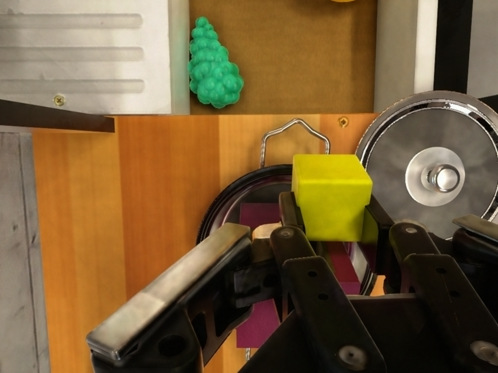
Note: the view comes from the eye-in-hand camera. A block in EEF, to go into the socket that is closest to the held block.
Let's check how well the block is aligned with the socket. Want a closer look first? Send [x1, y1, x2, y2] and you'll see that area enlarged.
[190, 60, 480, 350]
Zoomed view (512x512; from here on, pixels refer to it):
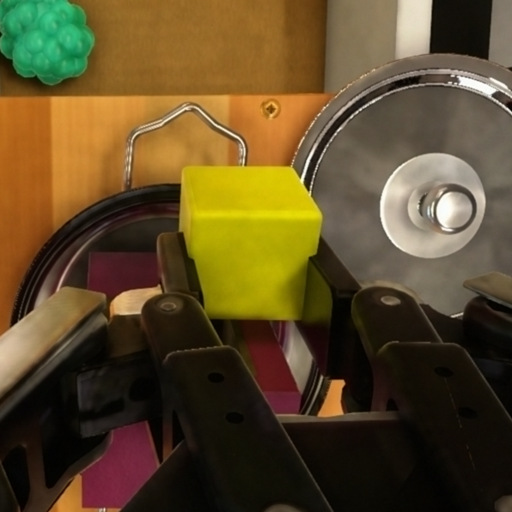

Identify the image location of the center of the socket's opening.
(172, 333)

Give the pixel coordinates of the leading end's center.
(236, 289)

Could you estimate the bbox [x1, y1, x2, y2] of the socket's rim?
[110, 300, 247, 372]

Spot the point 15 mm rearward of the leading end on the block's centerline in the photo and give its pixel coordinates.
(241, 238)

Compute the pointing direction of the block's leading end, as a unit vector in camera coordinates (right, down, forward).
[0.01, 0.90, 0.45]

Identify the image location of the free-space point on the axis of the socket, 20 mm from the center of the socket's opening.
(176, 264)

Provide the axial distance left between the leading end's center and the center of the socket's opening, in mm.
9 mm

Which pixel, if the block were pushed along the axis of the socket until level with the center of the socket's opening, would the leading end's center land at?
(233, 319)

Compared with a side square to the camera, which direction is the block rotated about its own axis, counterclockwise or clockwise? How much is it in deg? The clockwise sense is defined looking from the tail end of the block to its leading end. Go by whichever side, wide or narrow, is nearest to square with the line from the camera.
Counterclockwise, 11.6 deg

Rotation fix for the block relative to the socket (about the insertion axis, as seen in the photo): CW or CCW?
CCW

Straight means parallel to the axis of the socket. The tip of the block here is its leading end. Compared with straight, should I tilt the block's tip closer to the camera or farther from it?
Closer to the camera.

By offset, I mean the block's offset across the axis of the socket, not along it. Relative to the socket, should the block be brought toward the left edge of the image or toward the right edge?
It should be brought toward the left edge.

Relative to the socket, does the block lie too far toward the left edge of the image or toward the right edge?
It lies too far toward the right edge.

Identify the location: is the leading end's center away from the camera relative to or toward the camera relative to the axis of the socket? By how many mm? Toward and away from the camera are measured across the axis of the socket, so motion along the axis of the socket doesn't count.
Away, 10 mm

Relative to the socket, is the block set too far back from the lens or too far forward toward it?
Too far back from the lens, 10 mm.

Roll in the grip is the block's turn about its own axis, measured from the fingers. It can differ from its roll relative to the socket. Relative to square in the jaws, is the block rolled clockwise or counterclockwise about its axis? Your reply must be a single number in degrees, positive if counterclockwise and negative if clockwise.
-1.3
